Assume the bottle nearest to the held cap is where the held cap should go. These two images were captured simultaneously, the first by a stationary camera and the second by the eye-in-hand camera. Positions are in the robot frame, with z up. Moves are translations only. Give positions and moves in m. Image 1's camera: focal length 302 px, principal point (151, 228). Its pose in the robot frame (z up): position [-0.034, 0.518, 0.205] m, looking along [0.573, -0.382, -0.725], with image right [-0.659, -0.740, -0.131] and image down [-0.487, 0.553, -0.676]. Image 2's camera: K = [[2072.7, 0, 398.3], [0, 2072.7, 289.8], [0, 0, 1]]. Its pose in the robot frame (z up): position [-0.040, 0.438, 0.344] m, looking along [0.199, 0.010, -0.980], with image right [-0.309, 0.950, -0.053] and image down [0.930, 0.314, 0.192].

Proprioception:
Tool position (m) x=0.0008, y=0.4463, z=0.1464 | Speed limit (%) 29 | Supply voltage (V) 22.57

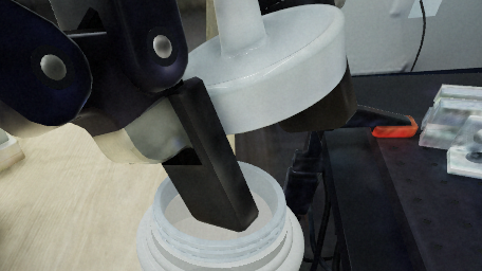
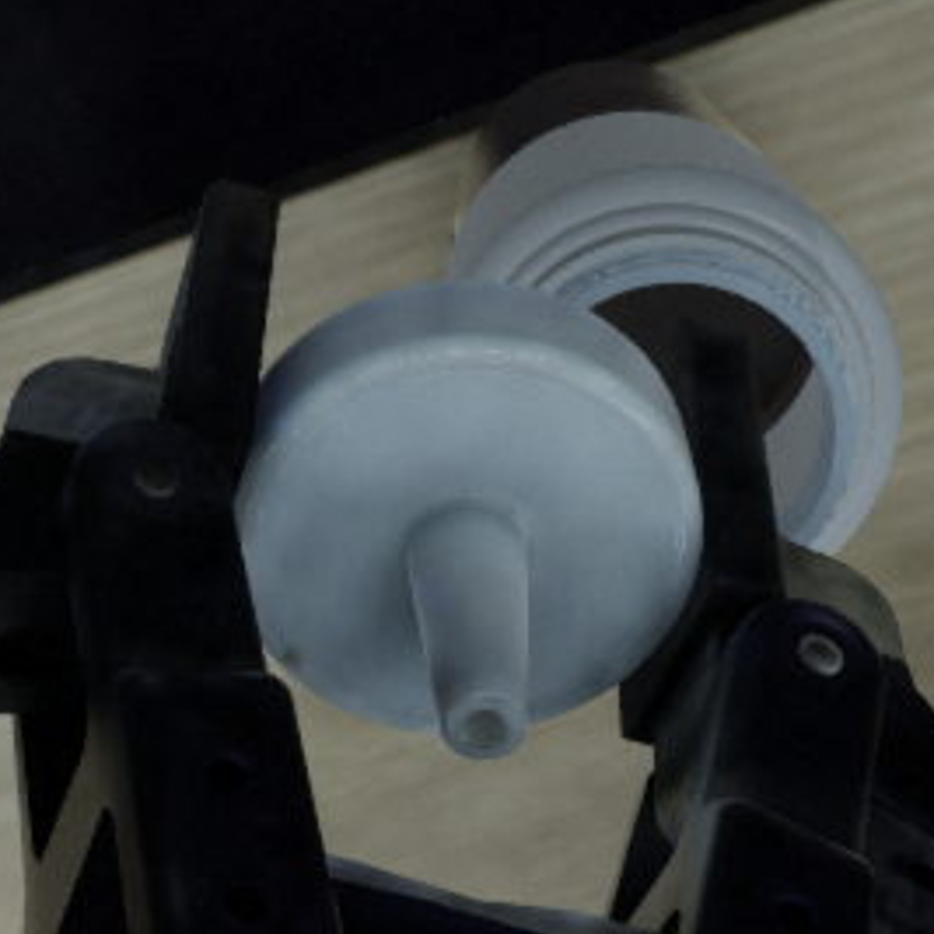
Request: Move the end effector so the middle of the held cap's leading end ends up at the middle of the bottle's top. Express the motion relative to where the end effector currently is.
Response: x=-0.0055, y=0.0196, z=-0.0192
